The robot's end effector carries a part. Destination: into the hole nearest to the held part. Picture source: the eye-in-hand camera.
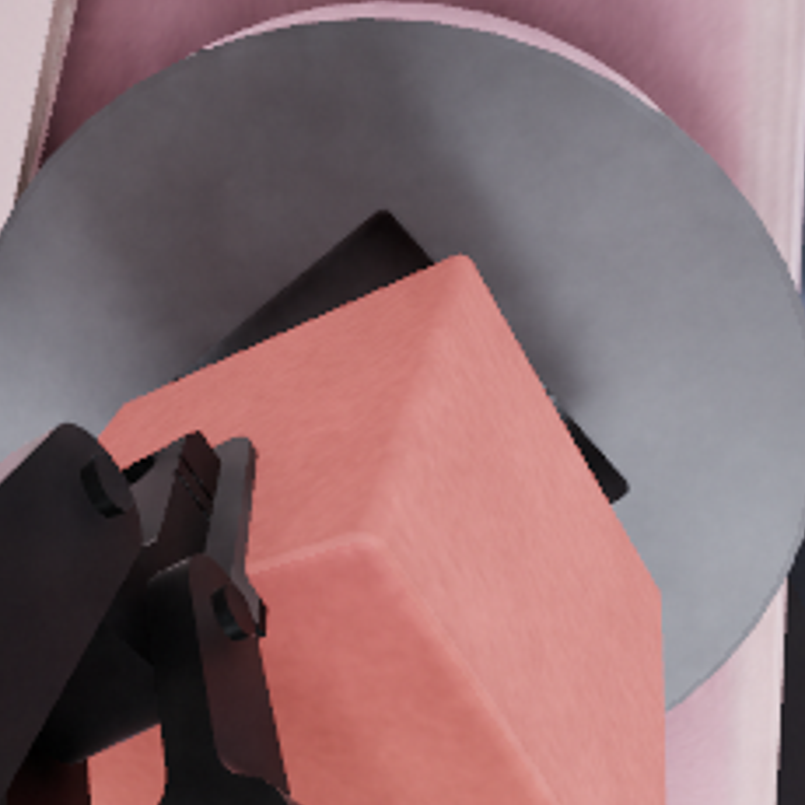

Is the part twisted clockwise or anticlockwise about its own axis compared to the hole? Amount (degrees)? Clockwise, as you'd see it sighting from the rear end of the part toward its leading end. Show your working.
Across its leading end, its midline runs from (275, 333) to (473, 643)
Matched to the hole, that would run from (244, 351) to (506, 631)
So it's rolled about 11° clockwise
Answer: Clockwise, 11 deg
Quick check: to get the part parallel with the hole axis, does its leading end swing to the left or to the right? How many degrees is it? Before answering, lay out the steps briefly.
Leading end at (379, 495)
50 mm back along its center line: (305, 711)
If it were straight, that would be at (352, 684)
The difference has a component of 41.8 px to the left
At about 7.64 px/mm, that's 41.8 / 7.64 = 5.5 mm
Its rear end leans asin(5.5 / 50) = 6° that way, so its leading end points to the right
Answer: Left, 6 deg
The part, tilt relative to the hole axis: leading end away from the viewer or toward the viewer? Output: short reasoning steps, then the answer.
If it were straight, the part would be seen about 30° from end-on
It's seen about 37° from end-on
Its rear end leans 37 - 30 = 7° away from the viewer, so its leading end points toward the viewer
Answer: Toward
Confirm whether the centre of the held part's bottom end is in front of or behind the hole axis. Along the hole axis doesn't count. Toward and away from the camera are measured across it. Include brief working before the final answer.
Leading end at (379, 495), hole at (360, 461)
Gap along the axis ≈ 30.1 mm
Pushed straight in, it lands at (389, 421)
Its miss has a component of 43.9 px toward the viewer
Scale that way ≈ 4.45 px/mm
Offset = 43.9 / 4.45 = 9.9 mm
Answer: In front
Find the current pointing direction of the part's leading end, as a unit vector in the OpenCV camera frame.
[0.30, -0.47, 0.83]
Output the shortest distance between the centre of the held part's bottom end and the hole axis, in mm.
10.8 mm
